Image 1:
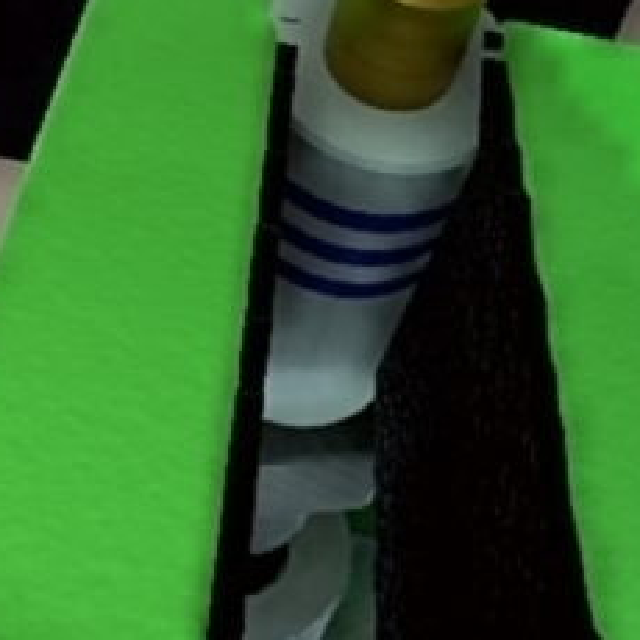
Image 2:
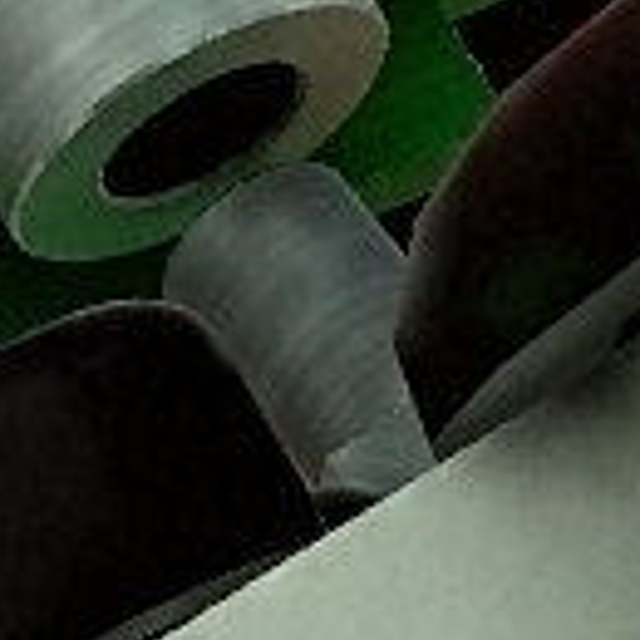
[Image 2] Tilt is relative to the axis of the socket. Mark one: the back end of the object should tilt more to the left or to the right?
left

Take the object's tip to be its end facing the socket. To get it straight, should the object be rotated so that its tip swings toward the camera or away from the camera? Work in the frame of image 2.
Toward the camera

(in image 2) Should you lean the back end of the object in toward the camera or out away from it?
away
